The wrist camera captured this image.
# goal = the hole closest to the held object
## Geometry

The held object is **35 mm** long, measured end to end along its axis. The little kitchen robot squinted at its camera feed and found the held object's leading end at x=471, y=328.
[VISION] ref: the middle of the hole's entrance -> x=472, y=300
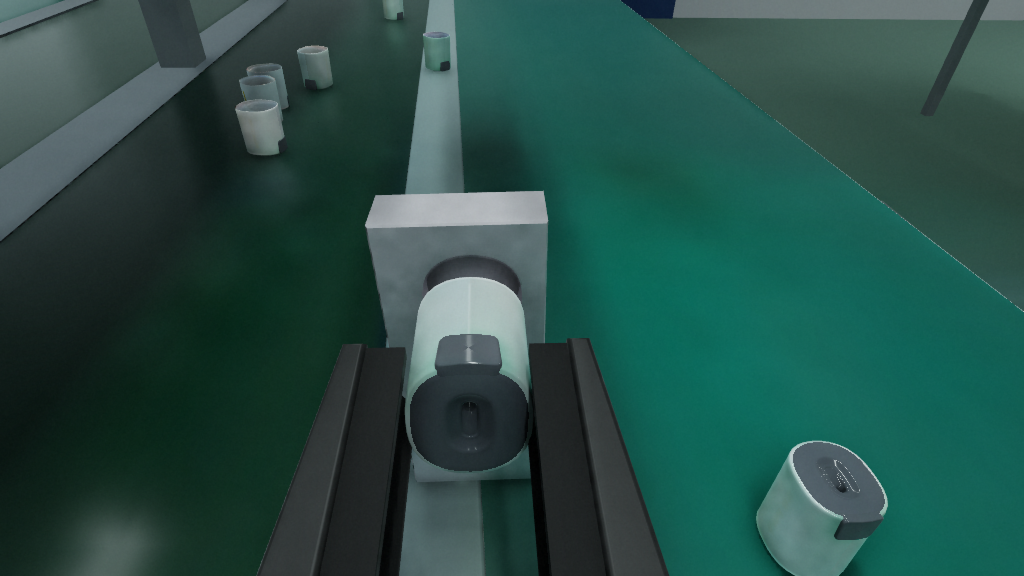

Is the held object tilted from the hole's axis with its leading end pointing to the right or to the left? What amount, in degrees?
Left, 0.8 degrees
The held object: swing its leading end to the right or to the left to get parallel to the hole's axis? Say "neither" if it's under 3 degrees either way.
neither
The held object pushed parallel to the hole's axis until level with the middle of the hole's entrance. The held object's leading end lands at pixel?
x=473, y=289
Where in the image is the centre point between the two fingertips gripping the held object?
x=469, y=386
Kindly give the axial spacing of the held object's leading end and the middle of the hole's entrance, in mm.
16.7 mm
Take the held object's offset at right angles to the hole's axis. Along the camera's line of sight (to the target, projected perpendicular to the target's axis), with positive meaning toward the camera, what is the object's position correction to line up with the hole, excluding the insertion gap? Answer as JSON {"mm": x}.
{"mm": -3.9}
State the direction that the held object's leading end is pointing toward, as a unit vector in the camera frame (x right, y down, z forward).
[-0.05, -0.48, 0.88]
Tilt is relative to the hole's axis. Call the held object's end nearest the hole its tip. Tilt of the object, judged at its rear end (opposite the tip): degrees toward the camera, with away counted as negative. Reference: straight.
8.4°
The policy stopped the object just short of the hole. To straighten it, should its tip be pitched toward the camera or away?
Its tip should be pitched toward the camera.
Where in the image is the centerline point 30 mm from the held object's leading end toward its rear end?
x=469, y=406
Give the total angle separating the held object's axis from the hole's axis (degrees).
8.4 degrees
